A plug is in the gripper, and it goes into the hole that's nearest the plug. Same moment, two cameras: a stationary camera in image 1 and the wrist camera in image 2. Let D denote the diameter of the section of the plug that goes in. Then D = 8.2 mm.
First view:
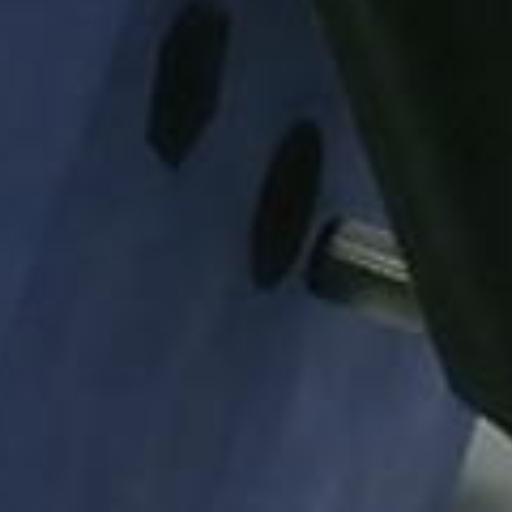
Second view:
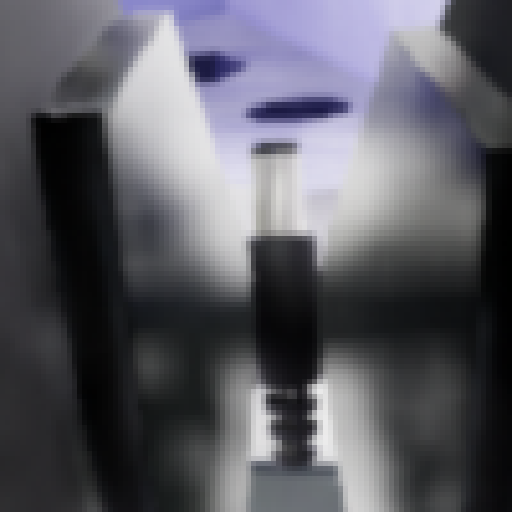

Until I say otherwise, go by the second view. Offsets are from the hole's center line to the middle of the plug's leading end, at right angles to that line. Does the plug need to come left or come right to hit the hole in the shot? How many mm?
Right, 2.9 mm
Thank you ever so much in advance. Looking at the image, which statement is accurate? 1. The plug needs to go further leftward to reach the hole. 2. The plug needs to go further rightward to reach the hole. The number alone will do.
2
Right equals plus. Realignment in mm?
2.9 mm
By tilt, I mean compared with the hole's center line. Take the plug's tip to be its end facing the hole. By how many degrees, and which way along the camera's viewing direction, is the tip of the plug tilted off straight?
5.8° toward the camera
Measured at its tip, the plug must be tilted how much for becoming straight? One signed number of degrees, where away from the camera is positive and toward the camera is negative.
+5.8°
